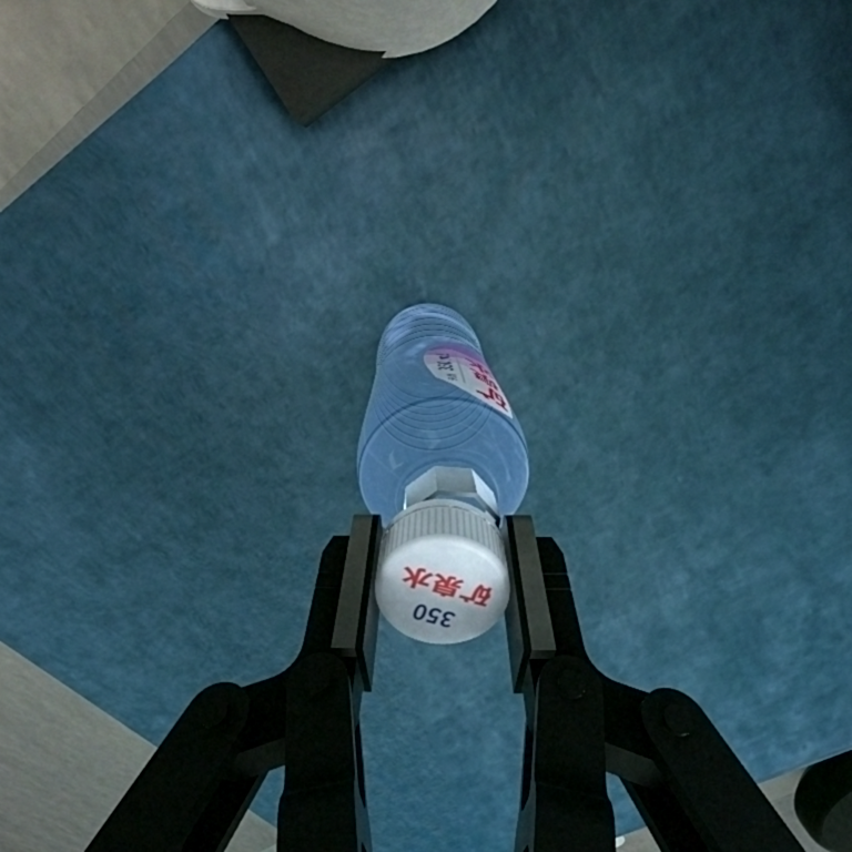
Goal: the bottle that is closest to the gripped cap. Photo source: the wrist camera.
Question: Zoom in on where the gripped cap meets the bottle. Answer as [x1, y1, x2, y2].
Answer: [330, 500, 550, 720]
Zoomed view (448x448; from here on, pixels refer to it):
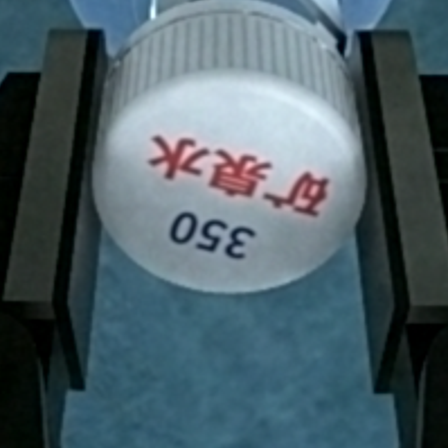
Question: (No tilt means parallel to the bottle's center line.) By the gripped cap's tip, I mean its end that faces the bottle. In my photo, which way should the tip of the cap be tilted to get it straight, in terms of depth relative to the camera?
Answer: Toward the camera
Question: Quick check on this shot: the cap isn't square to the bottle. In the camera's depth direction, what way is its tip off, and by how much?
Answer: Away from the camera, 2°
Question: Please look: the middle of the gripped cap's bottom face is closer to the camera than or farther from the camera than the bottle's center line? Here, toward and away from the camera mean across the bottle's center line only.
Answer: farther
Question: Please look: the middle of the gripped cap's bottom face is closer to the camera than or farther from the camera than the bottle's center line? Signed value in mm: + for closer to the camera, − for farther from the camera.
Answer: -3.1
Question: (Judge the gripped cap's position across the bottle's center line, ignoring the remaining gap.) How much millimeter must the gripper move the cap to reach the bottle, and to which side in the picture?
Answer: 3.1 mm to the right
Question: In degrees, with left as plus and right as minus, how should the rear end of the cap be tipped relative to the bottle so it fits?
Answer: -3°
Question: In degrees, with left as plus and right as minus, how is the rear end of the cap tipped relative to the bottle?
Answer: +3°
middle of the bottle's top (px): [247, 64]
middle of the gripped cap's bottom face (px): [228, 104]
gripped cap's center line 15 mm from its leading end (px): [228, 182]
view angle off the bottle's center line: 36 degrees
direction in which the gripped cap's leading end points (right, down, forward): [0.02, -0.39, 0.92]
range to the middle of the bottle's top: 14.4 cm
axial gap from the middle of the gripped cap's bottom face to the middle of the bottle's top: 3.8 mm
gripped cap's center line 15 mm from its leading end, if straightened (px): [235, 184]
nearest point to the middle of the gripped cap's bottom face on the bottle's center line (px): [249, 82]
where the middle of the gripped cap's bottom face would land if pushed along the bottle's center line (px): [226, 86]
